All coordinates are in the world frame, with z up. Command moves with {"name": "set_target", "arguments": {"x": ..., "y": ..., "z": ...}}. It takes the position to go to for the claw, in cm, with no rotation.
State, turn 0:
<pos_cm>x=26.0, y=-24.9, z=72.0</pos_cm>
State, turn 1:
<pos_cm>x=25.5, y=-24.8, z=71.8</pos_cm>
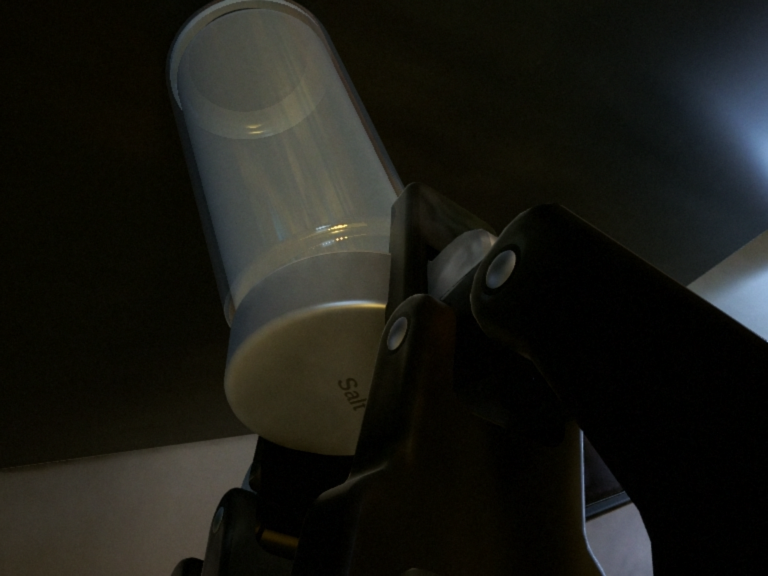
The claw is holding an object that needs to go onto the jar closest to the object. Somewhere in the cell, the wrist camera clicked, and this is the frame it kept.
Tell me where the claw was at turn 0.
x=26.0, y=-24.9, z=72.0
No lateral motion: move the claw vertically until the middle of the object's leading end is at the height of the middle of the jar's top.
{"name": "set_target", "arguments": {"x": 25.5, "y": -24.8, "z": 70.9}}
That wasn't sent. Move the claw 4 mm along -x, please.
{"name": "set_target", "arguments": {"x": 25.1, "y": -24.8, "z": 71.8}}
